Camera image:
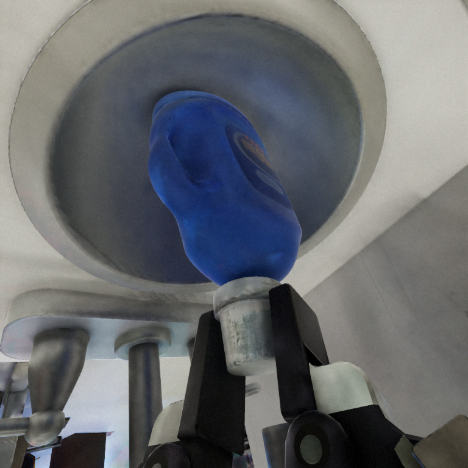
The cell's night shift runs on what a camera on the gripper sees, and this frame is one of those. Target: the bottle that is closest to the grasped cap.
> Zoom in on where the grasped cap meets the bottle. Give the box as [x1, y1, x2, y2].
[150, 230, 300, 380]
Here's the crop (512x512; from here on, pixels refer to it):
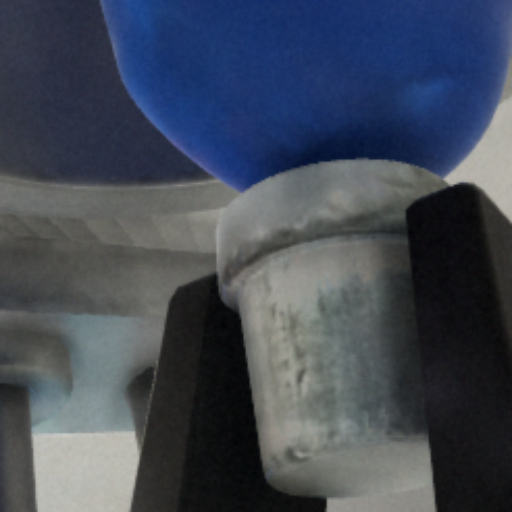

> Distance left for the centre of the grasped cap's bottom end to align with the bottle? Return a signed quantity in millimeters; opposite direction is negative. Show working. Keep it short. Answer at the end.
Leading end at [337, 221], bottle at [361, 177]
Gap along the axis ≈ 3.0 mm
Pushed straight on, it lands at [330, 197]
Its miss has a component of 35.7 px left
Scale that way ≈ 9.48 px/mm
Offset = 35.7 / 9.48 = 3.8 mm
Final answer: -3.8

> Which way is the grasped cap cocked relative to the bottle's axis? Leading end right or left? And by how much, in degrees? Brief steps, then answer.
Leading end at [337, 221]
20 mm back along its center line: [365, 420]
If it were straight, that would be at [399, 411]
The difference has a component of 35.0 px left
At about 11.06 px/mm, that's 35.0 / 11.06 = 3.2 mm
Its back end leans asin(3.2 / 20) = 9° that way, so its leading end points right
Final answer: Right, 9 deg

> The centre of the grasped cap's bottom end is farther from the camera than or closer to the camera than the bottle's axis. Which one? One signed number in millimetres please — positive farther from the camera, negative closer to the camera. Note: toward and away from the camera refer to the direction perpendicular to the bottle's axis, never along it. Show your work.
Leading end at [337, 221], bottle at [361, 177]
Gap along the axis ≈ 3.0 mm
Pushed straight on, it lands at [330, 197]
Its miss has a component of 8.3 px farther from the camera
Scale that way ≈ 4.77 px/mm
Offset = 8.3 / 4.77 = 1.7 mm
Final answer: 1.7
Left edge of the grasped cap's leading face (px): [219, 242]
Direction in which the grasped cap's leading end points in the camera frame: [-0.09, -0.76, 0.64]
